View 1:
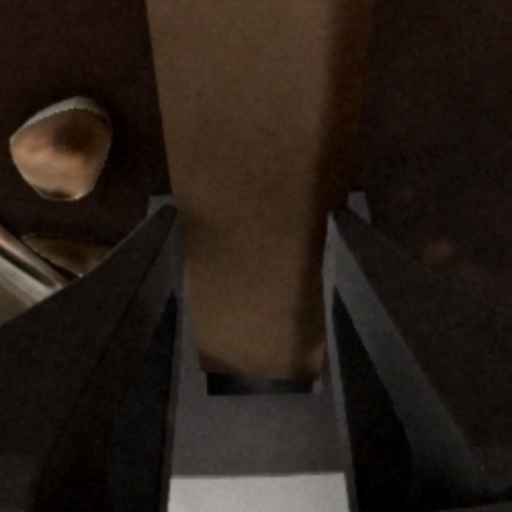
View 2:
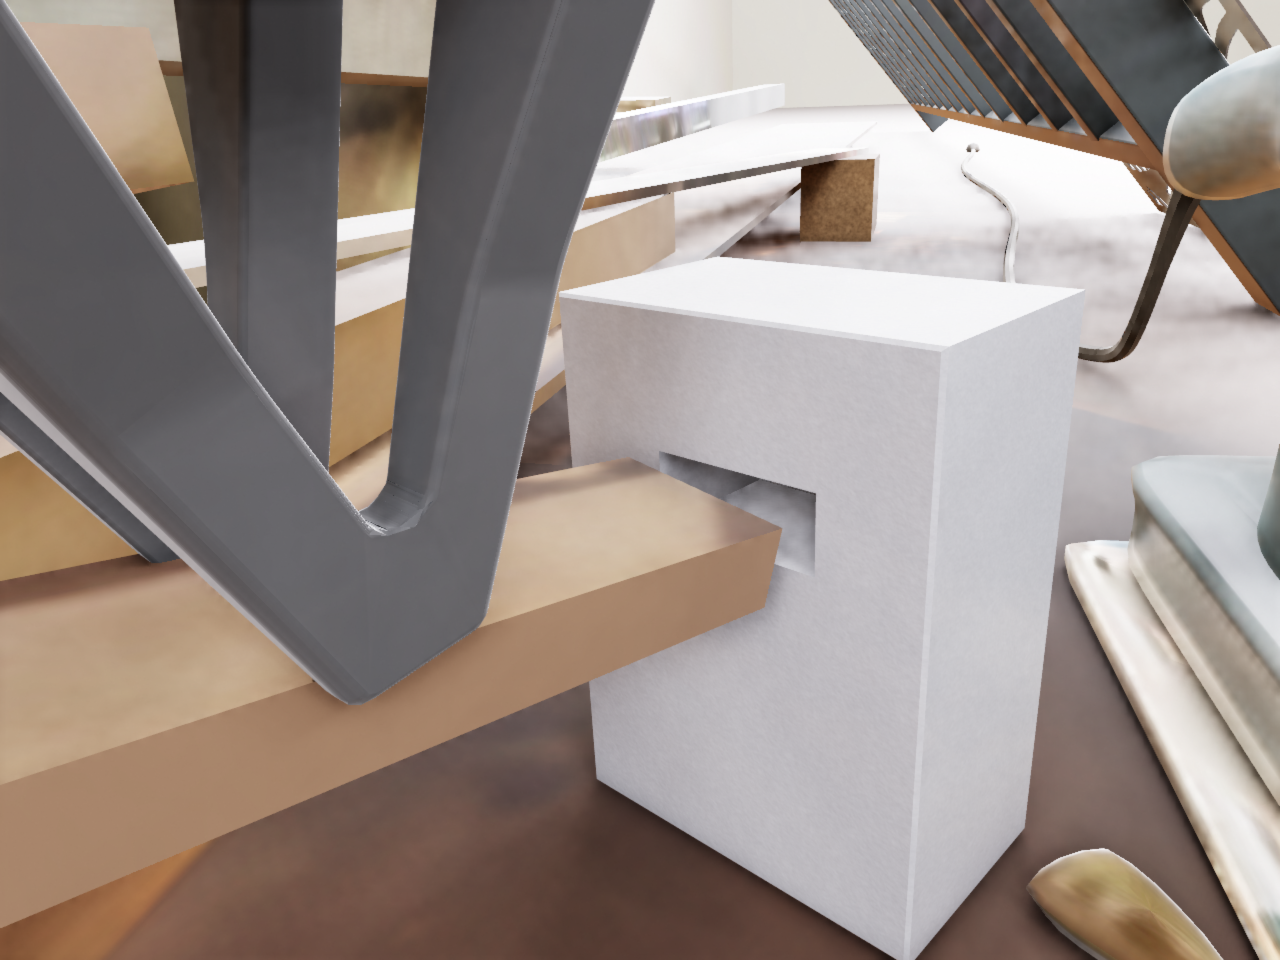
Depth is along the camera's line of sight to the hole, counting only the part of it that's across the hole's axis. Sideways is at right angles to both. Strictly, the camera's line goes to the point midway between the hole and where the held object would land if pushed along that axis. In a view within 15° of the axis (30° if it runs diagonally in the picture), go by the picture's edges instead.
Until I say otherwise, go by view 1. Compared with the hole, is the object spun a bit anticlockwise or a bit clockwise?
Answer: clockwise
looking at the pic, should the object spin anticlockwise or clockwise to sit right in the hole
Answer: anticlockwise
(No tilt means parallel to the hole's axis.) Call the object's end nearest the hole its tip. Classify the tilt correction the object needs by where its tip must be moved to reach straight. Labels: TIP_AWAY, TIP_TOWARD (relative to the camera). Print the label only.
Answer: TIP_TOWARD
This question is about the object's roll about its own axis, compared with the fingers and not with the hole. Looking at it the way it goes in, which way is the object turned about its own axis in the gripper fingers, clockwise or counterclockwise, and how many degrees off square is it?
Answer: 7° clockwise
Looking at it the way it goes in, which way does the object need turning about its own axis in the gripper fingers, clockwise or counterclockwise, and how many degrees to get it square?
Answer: 7° counterclockwise
